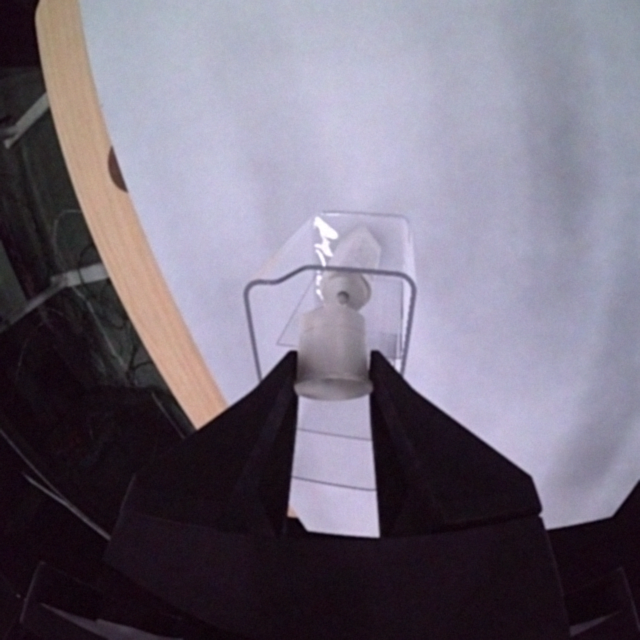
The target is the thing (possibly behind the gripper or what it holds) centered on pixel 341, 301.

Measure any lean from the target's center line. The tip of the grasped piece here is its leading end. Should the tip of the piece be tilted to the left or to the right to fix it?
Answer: The tip should be tilted to the right.

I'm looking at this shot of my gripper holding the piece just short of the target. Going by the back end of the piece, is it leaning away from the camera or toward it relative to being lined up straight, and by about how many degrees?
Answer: Away from the camera, 25°

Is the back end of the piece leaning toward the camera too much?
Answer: No

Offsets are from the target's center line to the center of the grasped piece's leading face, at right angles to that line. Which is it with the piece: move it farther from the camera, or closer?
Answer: Move it farther from the camera, 3 mm.

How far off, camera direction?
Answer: 3 mm too close to the camera.

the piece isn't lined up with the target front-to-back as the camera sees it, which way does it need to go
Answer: back, away from the camera
